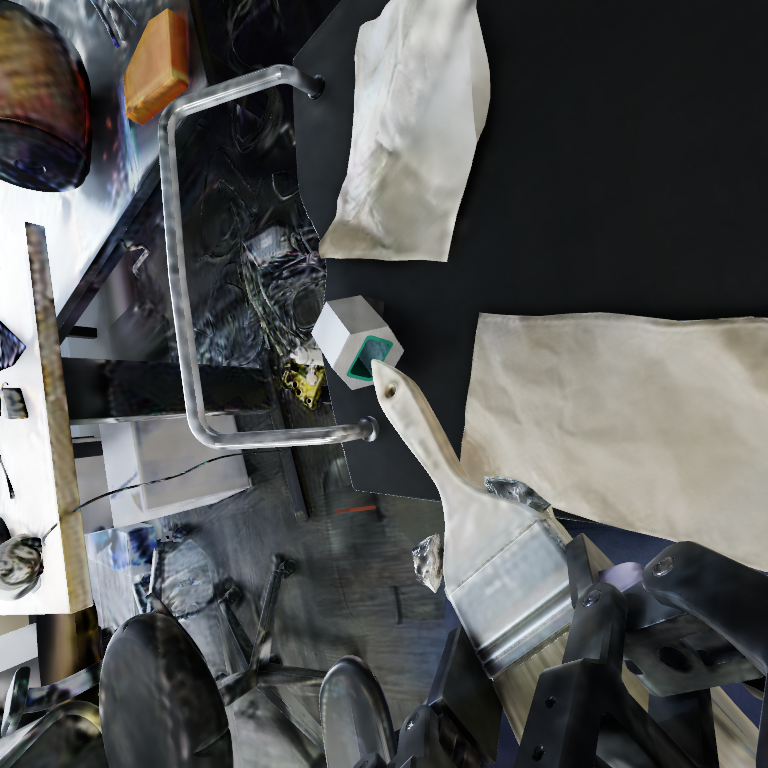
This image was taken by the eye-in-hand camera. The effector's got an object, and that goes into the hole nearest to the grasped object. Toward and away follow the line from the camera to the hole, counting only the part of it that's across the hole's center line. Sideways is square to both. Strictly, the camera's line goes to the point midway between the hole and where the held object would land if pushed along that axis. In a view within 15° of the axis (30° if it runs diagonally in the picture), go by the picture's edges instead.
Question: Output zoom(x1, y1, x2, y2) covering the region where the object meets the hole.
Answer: zoom(330, 270, 530, 470)
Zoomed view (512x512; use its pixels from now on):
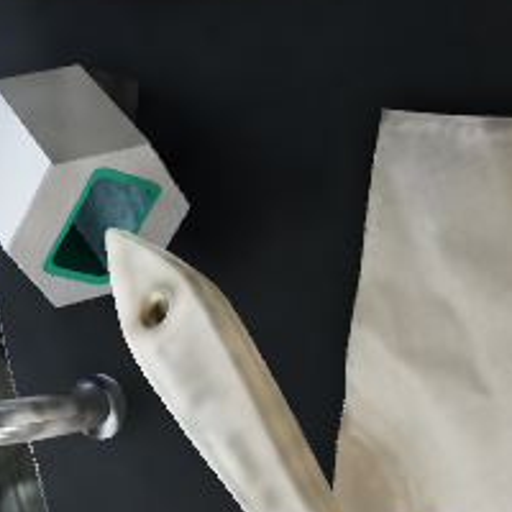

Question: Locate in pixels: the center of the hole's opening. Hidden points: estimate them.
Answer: [101, 228]

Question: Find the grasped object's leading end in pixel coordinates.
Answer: [124, 237]

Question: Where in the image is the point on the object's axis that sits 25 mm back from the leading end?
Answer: [167, 304]

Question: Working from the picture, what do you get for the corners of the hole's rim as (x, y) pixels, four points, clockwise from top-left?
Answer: [97, 174], [155, 192], [105, 278], [48, 265]

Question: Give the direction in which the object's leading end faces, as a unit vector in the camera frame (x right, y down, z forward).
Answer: [-0.38, -0.61, 0.69]

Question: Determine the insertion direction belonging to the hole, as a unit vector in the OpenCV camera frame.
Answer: [-0.42, -0.57, 0.70]

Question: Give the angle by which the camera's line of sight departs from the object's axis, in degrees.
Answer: 43 degrees

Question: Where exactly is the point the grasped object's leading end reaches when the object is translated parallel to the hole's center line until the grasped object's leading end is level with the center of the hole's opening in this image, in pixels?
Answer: [104, 210]

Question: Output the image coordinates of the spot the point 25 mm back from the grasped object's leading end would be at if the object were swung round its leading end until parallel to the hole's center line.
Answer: [172, 299]

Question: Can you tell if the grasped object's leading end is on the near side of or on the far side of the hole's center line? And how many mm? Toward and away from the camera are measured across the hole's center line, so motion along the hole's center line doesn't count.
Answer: near side, 4 mm

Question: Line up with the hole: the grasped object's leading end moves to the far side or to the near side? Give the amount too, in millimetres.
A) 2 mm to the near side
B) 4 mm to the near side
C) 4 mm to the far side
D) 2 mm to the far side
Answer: C

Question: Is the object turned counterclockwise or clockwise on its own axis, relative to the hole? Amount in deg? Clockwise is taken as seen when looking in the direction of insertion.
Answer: clockwise, 10 degrees

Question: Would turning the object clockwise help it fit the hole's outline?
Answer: No.

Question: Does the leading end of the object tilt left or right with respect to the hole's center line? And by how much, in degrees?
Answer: right, 3 degrees

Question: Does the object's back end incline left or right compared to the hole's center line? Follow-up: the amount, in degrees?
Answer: left, 3 degrees

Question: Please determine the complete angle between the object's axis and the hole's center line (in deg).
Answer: 3 degrees
